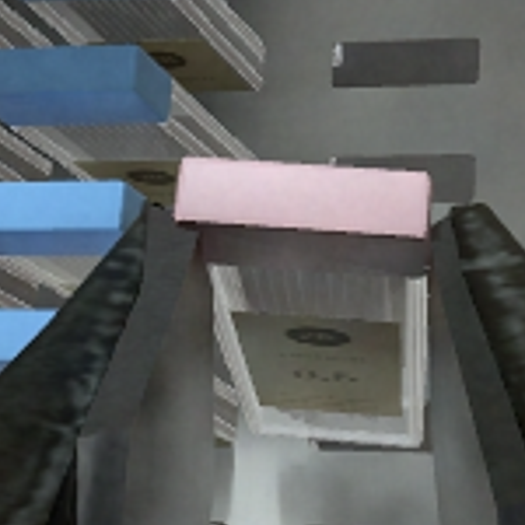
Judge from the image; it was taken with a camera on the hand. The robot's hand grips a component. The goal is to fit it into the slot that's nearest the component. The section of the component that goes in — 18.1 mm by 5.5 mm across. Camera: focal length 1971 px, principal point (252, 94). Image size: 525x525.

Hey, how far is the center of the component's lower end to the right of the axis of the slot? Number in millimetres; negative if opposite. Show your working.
Leading end at (337, 417), slot at (386, 425)
Gap along the axis ≈ 9.4 mm
Pushed straight in, it lands at (359, 431)
Its miss has a component of 27.0 px to the left
Scale that way ≈ 8.85 px/mm
Offset = 27.0 / 8.85 = 3.1 mm
Answer: -3.1
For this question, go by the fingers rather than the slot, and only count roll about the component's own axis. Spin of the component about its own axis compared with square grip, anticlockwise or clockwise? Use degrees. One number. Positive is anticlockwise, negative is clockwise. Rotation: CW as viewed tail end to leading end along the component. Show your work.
Across its leading end, its midline runs from (252, 410) to (423, 424)
Square in the fingers, that would run from (252, 419) to (423, 415)
So it's rolled about 6° clockwise
Answer: -6
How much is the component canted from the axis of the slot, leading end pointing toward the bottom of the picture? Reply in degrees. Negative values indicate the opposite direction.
2
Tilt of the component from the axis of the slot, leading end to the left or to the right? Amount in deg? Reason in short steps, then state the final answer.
Leading end at (337, 417)
50 mm back along its center line: (316, 286)
If it were straight, that would be at (180, 317)
The difference has a component of 131.6 px to the right
At about 11.56 px/mm, that's 131.6 / 11.56 = 11.4 mm
Its tail end leans asin(11.4 / 50) = 13° that way, so its leading end points to the left
Answer: Left, 13°
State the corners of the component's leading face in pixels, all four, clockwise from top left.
(255, 385), (424, 399), (421, 449), (250, 435)
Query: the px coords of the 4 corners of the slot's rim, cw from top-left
(310, 397), (467, 400), (465, 455), (307, 450)
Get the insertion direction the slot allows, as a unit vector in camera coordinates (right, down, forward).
[0.30, 0.31, 0.90]
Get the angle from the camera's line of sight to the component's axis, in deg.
12°
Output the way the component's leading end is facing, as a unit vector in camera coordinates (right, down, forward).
[0.07, 0.37, 0.93]
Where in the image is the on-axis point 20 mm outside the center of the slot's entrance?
(339, 393)
